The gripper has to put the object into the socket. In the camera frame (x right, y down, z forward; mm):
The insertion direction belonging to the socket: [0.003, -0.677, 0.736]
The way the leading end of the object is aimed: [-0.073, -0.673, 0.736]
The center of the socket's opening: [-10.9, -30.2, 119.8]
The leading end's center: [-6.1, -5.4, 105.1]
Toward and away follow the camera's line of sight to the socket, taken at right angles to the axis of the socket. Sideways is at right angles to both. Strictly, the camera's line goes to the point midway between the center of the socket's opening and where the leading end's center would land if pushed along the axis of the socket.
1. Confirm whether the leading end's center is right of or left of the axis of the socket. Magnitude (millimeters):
Right, 6.0 mm

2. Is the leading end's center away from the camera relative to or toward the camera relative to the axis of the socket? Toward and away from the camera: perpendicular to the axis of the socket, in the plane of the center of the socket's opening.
Away

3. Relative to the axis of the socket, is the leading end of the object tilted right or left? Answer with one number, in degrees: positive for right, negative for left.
-4

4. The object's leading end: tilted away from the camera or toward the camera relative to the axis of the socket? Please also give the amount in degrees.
Away, 1 deg
